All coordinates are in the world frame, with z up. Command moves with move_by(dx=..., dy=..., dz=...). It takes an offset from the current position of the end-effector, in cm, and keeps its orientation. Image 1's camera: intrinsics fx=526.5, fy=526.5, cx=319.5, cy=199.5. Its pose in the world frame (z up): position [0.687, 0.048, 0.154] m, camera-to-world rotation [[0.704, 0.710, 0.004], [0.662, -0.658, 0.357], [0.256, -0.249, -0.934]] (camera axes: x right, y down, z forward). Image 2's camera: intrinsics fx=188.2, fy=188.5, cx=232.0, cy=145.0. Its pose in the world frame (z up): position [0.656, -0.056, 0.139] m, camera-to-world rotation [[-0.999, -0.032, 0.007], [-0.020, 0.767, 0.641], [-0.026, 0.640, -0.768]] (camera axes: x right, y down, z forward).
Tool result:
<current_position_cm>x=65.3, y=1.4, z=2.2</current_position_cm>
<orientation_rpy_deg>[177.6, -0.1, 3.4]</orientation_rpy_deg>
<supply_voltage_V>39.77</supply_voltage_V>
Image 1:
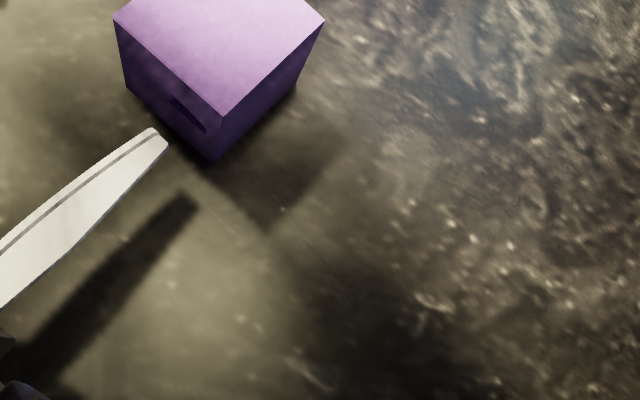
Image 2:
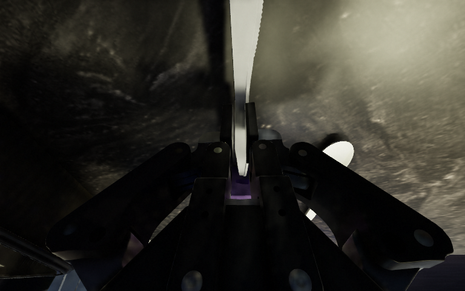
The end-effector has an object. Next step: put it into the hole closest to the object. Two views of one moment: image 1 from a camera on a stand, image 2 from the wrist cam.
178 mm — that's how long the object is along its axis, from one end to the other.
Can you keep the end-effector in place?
move_by(dx=0.0, dy=0.0, dz=0.0)
